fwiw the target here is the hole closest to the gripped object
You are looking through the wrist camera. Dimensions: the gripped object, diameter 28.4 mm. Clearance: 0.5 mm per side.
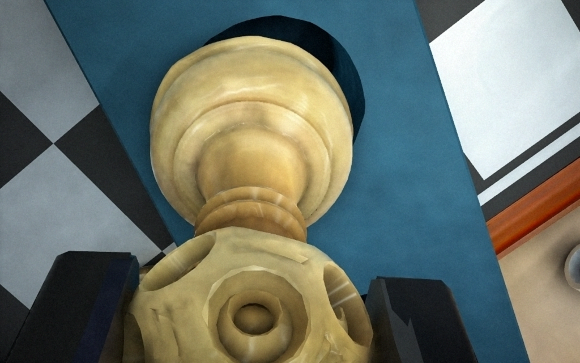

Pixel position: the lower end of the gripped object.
[251, 131]

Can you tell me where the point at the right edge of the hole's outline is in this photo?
[364, 98]

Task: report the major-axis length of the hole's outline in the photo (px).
183

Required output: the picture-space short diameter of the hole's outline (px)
176

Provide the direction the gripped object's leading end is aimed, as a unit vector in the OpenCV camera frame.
[-0.04, -0.51, 0.86]

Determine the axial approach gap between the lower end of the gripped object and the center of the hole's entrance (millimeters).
12.6

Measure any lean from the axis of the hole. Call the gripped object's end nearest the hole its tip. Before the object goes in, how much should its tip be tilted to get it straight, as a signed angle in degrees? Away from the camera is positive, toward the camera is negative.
+9°

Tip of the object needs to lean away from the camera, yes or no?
Yes

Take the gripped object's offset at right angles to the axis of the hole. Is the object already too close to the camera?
Yes

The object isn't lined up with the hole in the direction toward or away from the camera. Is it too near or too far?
Too near

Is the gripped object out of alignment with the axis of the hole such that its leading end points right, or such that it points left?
right

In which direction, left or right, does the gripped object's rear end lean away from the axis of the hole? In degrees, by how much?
3° left
